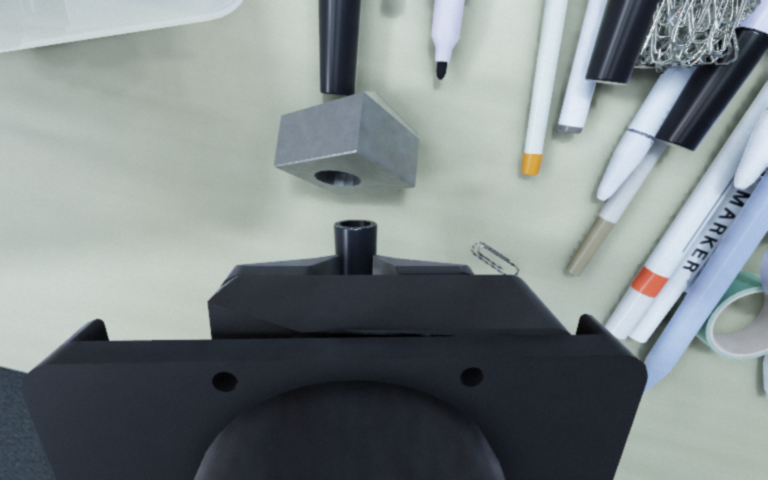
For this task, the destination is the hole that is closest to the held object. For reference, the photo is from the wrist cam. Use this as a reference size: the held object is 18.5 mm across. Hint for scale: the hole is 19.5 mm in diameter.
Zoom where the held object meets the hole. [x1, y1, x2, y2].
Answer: [310, 160, 470, 320]
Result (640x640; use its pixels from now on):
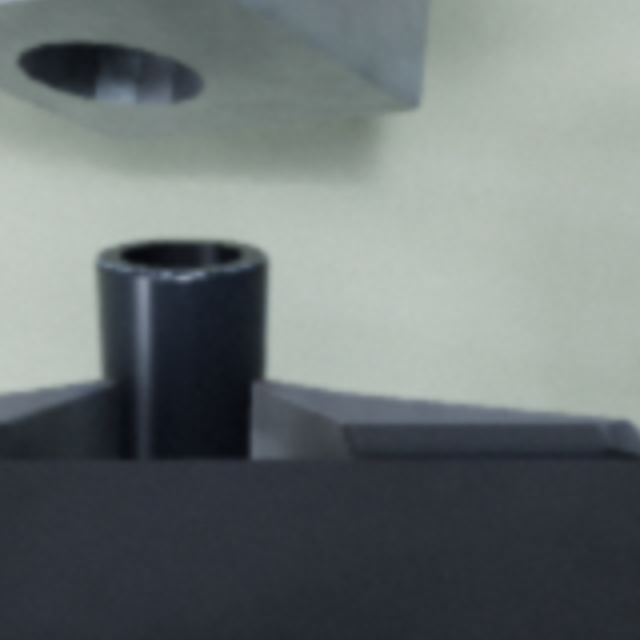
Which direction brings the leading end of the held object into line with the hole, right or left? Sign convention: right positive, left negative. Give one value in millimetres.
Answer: -9
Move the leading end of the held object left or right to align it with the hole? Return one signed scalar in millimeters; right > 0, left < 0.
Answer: -9
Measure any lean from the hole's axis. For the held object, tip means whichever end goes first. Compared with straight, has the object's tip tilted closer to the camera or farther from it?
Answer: Closer to the camera.
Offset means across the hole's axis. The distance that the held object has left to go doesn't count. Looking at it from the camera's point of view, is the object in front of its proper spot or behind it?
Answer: behind
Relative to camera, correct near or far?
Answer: Near
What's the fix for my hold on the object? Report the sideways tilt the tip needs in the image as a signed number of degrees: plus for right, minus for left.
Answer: 8°
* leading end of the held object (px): (181, 254)
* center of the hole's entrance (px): (111, 75)
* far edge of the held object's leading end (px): (176, 237)
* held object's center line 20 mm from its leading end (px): (184, 437)
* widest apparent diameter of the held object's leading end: 177 px
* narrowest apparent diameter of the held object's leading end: 36 px
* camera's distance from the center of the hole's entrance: 15.9 cm
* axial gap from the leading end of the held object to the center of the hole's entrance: 17 mm
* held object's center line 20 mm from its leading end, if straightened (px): (160, 446)
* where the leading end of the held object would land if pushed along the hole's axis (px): (198, 98)
